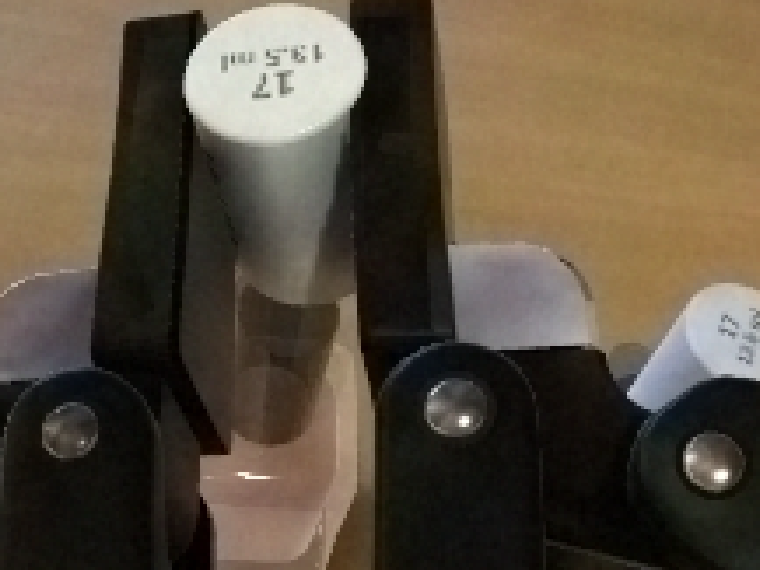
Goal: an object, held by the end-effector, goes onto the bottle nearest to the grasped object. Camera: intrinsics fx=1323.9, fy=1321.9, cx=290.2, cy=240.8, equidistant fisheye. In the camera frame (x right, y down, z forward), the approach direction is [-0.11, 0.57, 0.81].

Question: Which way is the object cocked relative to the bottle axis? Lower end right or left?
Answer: right
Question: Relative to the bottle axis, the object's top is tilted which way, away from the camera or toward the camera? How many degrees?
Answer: toward, 4°
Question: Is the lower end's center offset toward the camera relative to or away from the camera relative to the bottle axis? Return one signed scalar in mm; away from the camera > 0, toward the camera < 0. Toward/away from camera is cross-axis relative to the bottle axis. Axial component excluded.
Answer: -7.2
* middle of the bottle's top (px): [288, 312]
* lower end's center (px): [312, 236]
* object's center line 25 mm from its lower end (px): [277, 85]
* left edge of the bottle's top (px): [236, 301]
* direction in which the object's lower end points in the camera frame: [0.14, 0.55, 0.82]
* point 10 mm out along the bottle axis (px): [297, 268]
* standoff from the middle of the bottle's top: 26.7 mm
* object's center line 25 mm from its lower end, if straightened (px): [347, 79]
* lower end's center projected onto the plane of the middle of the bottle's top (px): [284, 361]
